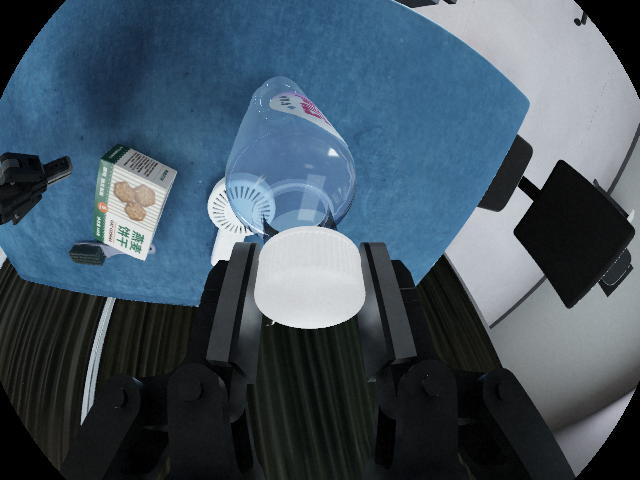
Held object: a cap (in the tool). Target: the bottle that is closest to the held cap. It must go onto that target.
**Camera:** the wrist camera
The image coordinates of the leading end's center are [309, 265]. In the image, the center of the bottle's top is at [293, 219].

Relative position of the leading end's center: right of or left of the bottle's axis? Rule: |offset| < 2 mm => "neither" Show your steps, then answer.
Leading end at [309, 265], bottle at [293, 219]
Gap along the axis ≈ 22.7 mm
Pushed straight on, it lands at [300, 219]
Its miss has a component of 7.1 px right
Scale that way ≈ 2.63 px/mm
Offset = 7.1 / 2.63 = 2.7 mm
Answer: Right
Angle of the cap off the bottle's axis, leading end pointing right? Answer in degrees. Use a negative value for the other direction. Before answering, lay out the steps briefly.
Leading end at [309, 265]
10 mm back along its center line: [309, 291]
If it were straight, that would be at [315, 291]
The difference has a component of 5.1 px left
At about 3.47 px/mm, that's 5.1 / 3.47 = 1.5 mm
Its tail end leans asin(1.5 / 10) = 9° that way, so its leading end points right
Answer: 9
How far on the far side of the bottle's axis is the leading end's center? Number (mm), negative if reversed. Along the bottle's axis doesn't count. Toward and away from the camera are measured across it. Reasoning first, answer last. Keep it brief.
Leading end at [309, 265], bottle at [293, 219]
Gap along the axis ≈ 22.7 mm
Pushed straight on, it lands at [300, 219]
Its miss has a component of 1.5 px away from the camera
Scale that way ≈ 2.03 px/mm
Offset = 1.5 / 2.03 = 0.7 mm
Answer: 0.7
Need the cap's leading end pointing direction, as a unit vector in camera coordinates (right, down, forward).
[-0.03, -0.68, 0.73]
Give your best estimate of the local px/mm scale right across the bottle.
2.6
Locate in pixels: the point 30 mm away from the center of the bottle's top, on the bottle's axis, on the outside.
[304, 283]
